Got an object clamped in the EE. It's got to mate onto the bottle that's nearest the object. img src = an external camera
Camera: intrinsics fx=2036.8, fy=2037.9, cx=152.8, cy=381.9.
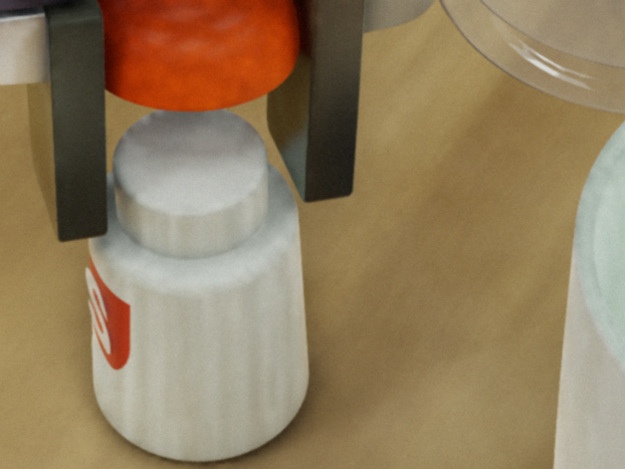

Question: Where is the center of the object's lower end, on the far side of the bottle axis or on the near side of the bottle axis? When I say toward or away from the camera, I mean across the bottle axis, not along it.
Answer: Far side
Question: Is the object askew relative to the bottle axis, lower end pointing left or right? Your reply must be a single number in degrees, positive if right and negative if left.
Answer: -2.2
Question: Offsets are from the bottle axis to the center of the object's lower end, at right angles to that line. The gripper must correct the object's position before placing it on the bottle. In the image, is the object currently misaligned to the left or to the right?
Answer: To the right
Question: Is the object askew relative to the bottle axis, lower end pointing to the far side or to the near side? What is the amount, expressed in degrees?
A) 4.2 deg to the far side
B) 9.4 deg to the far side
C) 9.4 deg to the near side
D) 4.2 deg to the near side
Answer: C
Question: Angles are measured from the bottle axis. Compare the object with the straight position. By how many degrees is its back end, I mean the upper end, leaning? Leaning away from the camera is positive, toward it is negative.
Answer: +9.4°
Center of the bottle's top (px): [189, 155]
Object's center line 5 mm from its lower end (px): [190, 21]
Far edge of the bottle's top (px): [186, 100]
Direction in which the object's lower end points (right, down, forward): [0.01, 0.74, 0.67]
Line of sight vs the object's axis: 57.2 deg
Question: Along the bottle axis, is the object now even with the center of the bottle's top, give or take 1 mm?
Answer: No
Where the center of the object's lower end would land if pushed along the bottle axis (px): [193, 131]
